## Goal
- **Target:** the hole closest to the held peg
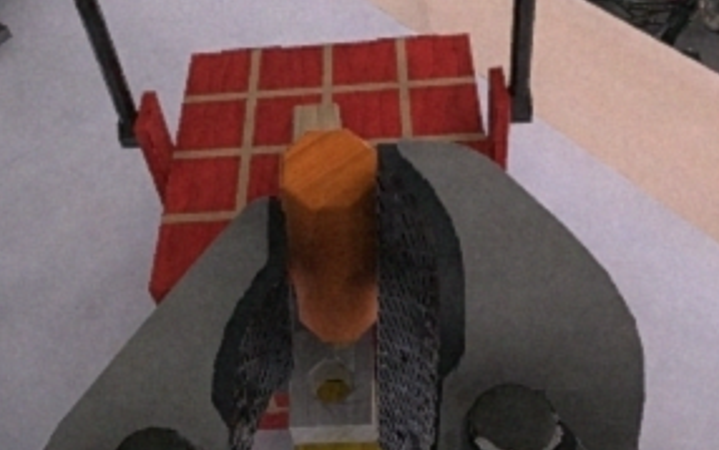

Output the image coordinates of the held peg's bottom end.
(341, 341)
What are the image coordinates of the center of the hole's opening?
(331, 382)
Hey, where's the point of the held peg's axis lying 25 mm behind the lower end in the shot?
(336, 280)
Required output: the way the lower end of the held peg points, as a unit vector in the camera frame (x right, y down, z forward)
[0.05, 0.61, 0.79]
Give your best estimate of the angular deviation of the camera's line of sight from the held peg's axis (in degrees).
22
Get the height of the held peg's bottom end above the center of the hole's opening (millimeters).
11.8
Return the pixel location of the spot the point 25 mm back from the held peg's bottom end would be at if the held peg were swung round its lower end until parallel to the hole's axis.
(327, 262)
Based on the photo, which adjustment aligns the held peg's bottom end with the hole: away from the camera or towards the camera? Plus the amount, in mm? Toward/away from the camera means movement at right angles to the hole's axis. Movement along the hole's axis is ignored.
1.3 mm towards
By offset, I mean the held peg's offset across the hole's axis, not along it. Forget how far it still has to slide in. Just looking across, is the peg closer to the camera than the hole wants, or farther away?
farther away
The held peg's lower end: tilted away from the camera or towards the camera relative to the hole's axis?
Away
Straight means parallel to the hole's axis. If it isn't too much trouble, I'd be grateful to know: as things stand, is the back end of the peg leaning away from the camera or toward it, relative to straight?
Toward
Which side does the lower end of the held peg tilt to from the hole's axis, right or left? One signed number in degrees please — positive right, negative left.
-2
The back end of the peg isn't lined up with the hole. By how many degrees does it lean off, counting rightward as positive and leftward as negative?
+2°
